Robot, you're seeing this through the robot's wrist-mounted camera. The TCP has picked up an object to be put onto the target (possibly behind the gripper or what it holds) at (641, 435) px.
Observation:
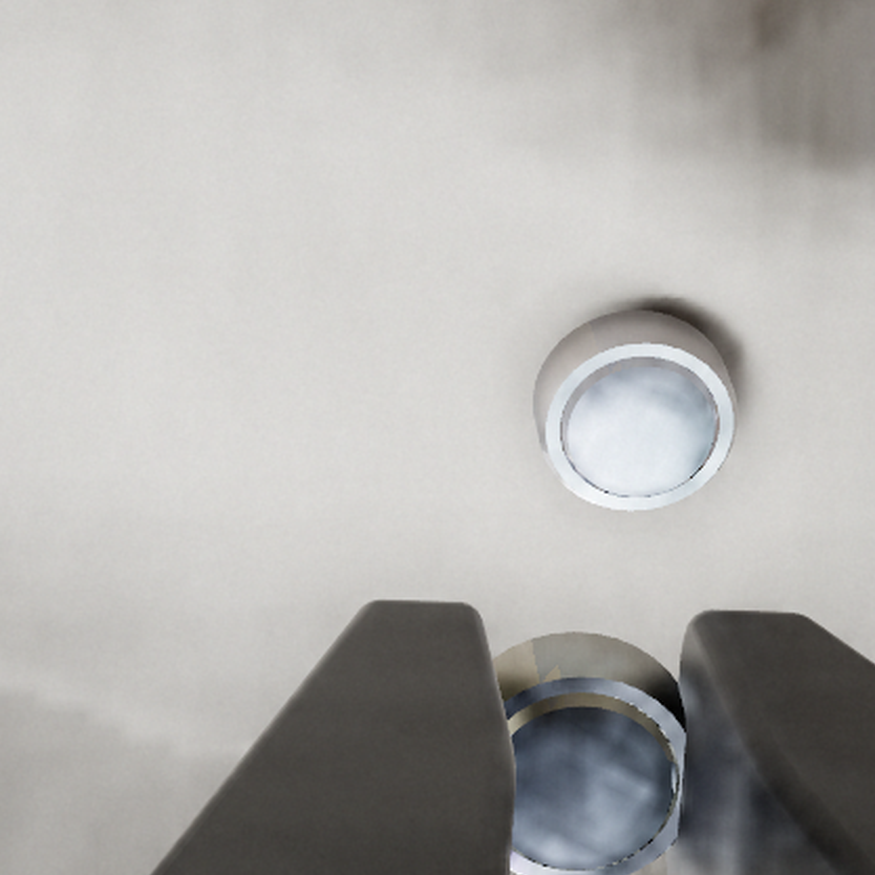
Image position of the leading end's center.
(570, 737)

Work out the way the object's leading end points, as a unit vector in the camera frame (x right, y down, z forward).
[0.00, -0.28, 0.96]

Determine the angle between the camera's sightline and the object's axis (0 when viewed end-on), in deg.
31°

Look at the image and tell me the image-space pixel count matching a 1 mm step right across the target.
23.1

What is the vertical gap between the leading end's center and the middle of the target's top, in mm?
24.5 mm

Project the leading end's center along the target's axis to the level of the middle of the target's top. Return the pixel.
(503, 407)

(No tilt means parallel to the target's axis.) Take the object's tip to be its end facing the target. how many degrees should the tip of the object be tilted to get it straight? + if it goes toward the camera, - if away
+4°

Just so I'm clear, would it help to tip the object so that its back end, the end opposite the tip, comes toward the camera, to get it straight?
No

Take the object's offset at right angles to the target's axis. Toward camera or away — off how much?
2.9 mm toward the camera.
